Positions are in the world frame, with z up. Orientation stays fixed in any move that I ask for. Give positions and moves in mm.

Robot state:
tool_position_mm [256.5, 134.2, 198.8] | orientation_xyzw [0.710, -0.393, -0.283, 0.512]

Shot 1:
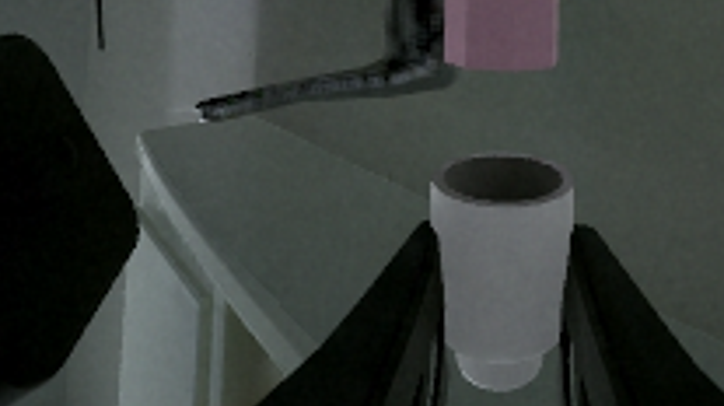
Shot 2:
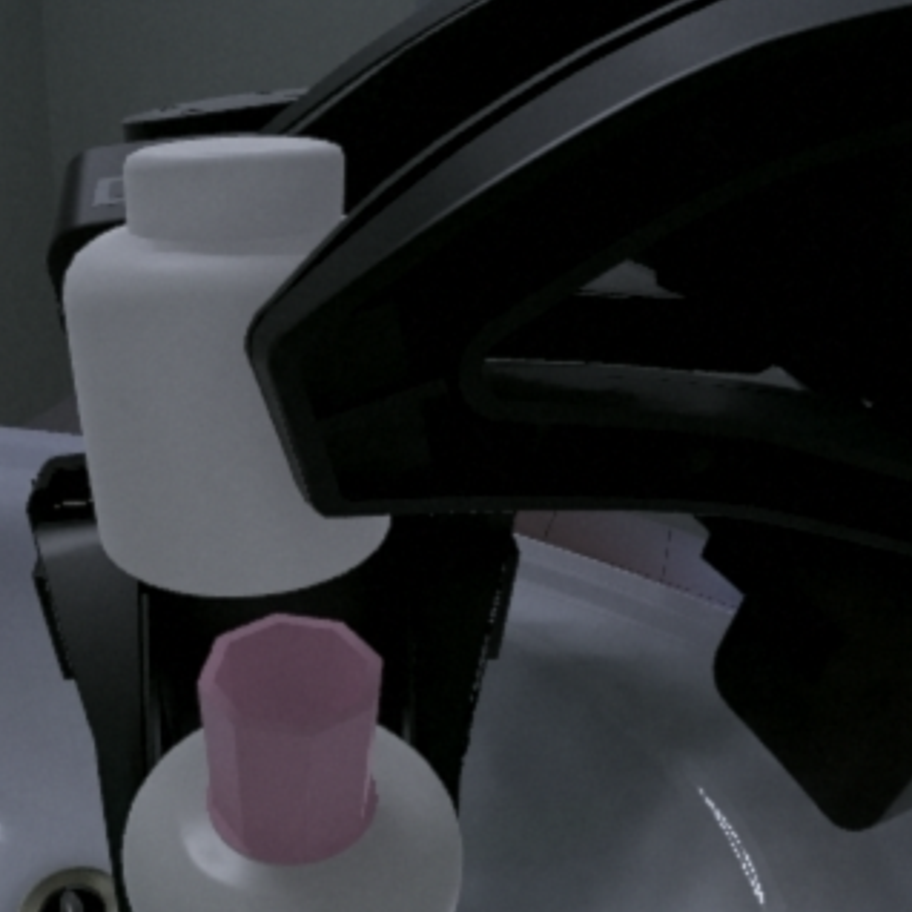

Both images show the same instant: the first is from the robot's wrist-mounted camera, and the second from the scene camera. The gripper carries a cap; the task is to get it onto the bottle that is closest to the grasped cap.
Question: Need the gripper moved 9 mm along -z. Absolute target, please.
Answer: [256.5, 134.2, 189.8]
